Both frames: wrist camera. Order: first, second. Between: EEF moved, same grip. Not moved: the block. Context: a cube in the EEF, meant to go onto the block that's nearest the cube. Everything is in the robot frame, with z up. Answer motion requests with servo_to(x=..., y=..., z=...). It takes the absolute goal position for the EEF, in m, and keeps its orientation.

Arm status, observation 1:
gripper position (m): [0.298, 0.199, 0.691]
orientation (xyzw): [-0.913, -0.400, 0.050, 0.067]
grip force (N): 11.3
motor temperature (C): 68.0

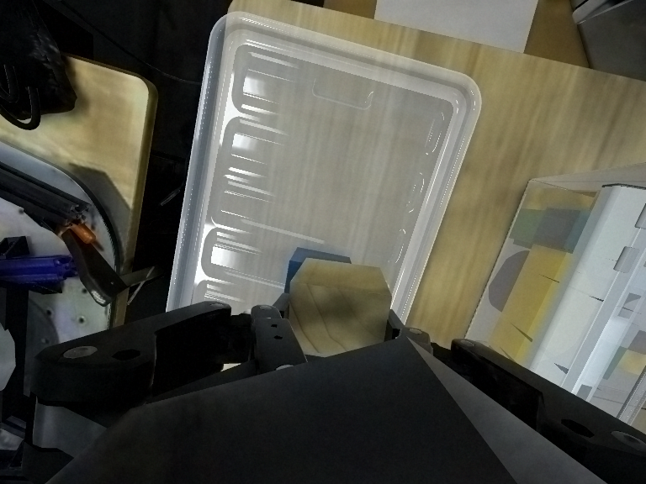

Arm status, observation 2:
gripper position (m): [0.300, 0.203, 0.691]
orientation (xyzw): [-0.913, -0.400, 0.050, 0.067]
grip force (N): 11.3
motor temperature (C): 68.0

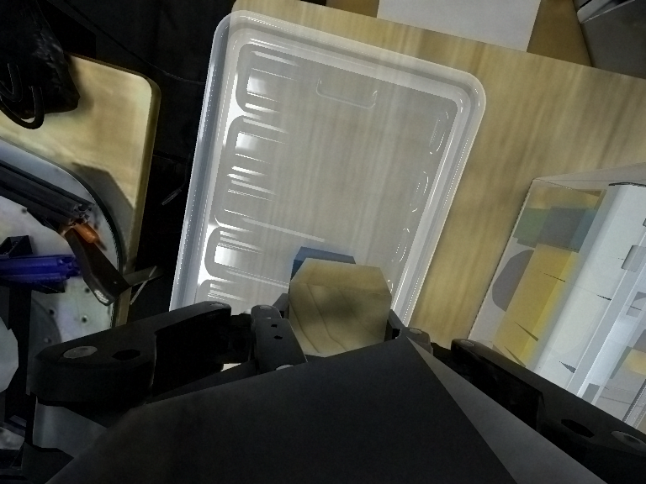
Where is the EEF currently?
[0.300, 0.203, 0.691]
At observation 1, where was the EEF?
[0.298, 0.199, 0.691]
